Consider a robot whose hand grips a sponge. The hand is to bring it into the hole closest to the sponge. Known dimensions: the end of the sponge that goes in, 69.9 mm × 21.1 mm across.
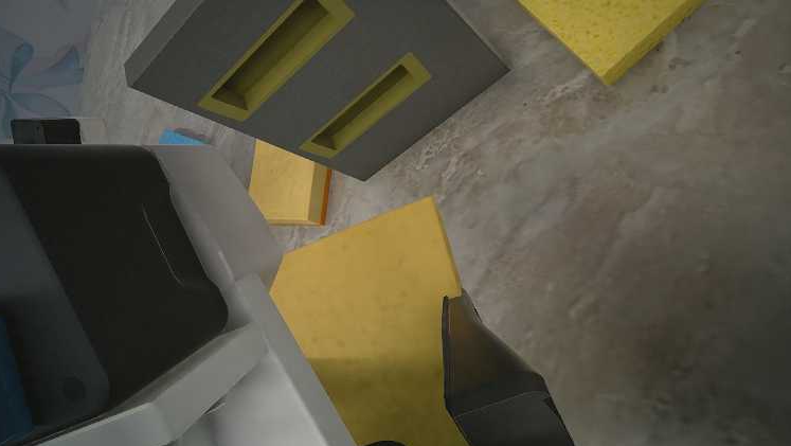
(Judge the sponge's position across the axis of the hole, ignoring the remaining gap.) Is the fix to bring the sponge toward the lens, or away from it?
Away from the lens, 2.4 mm.
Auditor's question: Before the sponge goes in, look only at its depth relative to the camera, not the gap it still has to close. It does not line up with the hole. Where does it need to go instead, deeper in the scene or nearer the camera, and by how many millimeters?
Deeper in the scene, 2.4 mm
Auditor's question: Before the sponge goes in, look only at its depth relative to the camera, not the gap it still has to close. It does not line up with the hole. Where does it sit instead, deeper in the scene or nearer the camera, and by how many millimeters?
Nearer the camera, 2.4 mm
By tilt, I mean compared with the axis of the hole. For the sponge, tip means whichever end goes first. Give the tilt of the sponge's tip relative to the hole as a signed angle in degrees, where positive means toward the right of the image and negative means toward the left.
+6°
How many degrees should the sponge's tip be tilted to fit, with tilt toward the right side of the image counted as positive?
-6°
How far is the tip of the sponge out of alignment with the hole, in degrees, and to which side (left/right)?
6 degrees, right
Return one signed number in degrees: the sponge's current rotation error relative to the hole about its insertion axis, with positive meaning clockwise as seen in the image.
16
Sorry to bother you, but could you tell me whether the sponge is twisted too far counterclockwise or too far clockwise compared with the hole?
Clockwise
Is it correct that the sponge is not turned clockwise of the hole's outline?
No
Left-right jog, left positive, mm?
7.4 mm
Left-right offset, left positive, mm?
-7.4 mm
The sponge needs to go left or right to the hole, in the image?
Left
